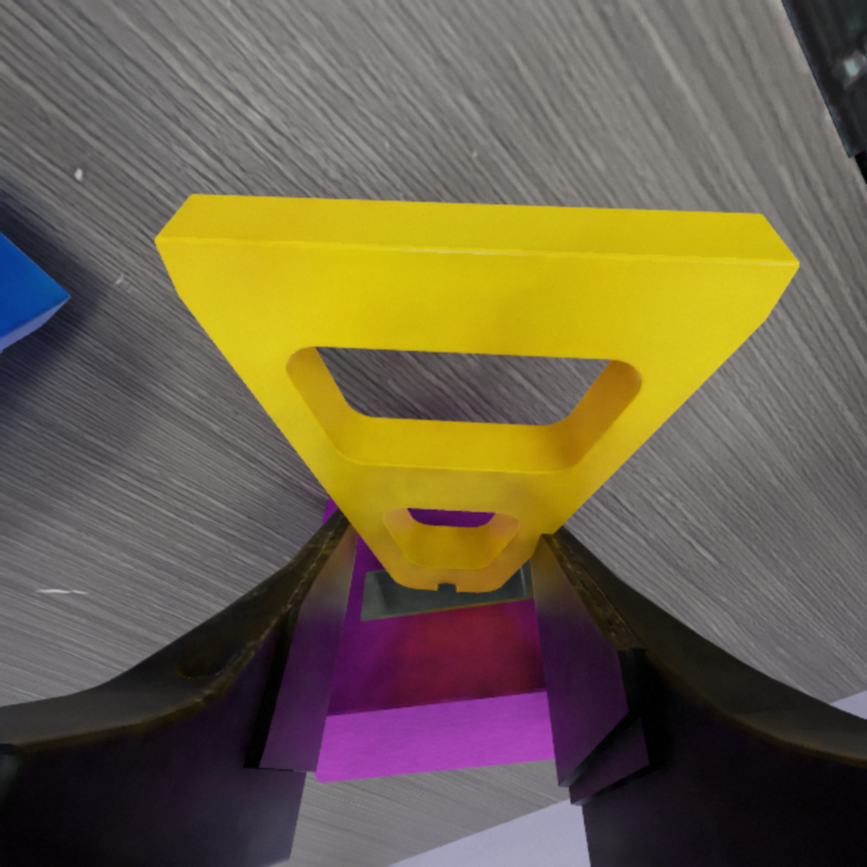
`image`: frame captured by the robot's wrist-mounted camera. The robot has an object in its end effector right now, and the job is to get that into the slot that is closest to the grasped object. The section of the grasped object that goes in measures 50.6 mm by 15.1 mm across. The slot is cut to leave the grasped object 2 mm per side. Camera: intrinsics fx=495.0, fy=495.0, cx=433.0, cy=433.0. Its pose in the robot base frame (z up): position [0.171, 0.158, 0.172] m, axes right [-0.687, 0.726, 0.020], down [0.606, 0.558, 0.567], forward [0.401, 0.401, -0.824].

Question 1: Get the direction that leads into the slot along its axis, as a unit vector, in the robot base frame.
[0.59, 0.81, 0.00]

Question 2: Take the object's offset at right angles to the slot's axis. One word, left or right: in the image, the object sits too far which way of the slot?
right

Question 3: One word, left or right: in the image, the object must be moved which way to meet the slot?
left

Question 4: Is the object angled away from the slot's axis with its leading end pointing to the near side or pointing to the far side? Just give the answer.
far side

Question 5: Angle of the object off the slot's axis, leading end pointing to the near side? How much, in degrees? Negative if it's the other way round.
-17

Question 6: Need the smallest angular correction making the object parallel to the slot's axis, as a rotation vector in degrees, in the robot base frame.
[13, -9, 10]

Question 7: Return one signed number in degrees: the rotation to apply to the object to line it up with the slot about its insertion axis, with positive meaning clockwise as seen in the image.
-6

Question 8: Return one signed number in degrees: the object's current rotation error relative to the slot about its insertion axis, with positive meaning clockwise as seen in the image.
6

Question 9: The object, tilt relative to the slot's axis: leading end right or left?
left

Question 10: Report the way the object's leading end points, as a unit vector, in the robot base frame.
[0.70, 0.66, -0.27]

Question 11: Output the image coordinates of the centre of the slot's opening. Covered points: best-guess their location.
[446, 584]

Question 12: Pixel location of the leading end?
[447, 571]

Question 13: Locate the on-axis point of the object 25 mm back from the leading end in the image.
[450, 536]

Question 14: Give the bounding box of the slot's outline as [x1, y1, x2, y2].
[370, 553, 528, 617]

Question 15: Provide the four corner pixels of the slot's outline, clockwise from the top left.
[374, 573], [518, 553], [528, 596], [370, 617]

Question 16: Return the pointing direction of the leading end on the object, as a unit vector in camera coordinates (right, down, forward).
[-0.01, 0.64, 0.77]

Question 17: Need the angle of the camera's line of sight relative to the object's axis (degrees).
25

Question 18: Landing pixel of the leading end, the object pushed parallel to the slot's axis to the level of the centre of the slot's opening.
[450, 584]
